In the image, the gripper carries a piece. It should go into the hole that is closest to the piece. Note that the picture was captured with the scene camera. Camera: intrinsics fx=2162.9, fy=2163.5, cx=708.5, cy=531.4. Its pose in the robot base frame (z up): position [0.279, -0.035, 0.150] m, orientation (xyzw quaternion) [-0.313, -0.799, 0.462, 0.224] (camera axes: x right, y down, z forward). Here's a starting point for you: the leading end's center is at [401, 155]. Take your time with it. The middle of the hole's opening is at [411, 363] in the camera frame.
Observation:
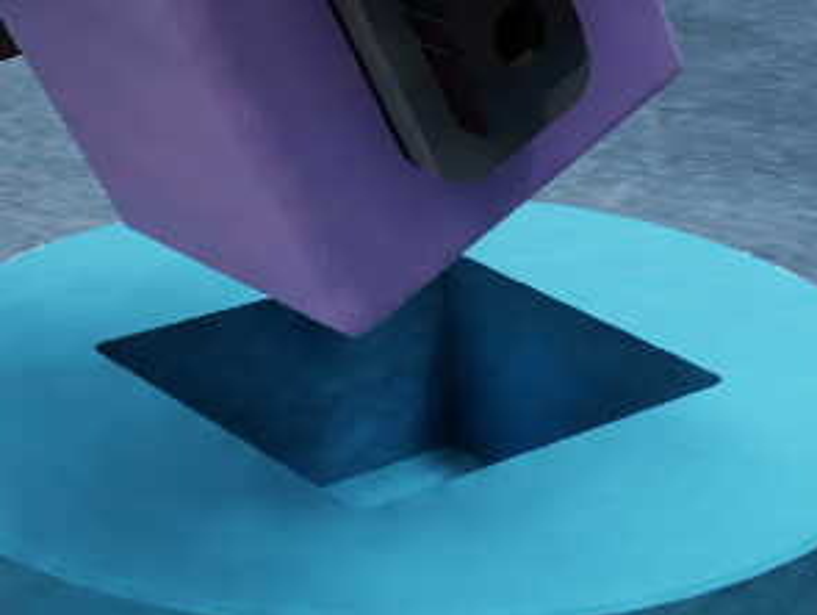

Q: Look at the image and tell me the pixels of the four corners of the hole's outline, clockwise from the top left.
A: [88, 345], [450, 248], [729, 380], [360, 511]
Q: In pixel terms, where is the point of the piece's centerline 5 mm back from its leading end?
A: [385, 120]
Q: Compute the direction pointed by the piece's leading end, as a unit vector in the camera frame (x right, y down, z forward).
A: [0.30, 0.69, 0.66]
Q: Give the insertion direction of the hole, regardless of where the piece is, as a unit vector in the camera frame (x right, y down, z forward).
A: [-0.07, 0.88, 0.47]
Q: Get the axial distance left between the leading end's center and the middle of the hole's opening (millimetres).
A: 27.1 mm
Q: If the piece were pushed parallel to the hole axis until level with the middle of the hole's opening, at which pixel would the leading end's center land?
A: [401, 364]
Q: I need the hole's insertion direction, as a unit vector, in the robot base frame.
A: [0.00, 0.00, -1.00]
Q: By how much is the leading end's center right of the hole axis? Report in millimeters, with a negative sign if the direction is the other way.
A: -1.2
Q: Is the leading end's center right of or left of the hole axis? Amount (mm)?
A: Left, 1.2 mm
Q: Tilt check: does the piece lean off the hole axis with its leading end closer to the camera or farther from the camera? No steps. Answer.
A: Farther
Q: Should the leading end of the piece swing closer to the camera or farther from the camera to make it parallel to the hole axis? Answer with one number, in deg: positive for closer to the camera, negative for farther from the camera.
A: 13
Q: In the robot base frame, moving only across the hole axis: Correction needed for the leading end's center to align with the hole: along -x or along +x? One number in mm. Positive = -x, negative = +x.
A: 1.2
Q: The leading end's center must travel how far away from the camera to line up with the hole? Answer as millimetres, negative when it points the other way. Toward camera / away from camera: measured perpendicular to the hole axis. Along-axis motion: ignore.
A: 0.5
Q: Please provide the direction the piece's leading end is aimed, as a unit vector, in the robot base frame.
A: [-0.43, 0.08, -0.90]
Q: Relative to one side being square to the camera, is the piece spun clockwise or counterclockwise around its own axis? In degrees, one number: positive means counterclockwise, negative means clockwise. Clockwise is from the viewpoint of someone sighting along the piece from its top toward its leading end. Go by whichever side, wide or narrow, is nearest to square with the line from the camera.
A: 25
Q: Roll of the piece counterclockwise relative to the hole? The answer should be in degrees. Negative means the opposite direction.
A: -2
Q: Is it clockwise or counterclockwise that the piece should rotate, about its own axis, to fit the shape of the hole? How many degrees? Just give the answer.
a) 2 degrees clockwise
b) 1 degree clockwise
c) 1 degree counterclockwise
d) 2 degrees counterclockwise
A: d
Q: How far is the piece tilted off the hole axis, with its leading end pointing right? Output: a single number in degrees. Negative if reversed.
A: 23
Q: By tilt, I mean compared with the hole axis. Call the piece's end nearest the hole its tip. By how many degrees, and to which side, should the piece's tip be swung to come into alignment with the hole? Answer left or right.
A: 23 degrees, left
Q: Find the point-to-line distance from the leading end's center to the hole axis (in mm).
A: 1.3 mm
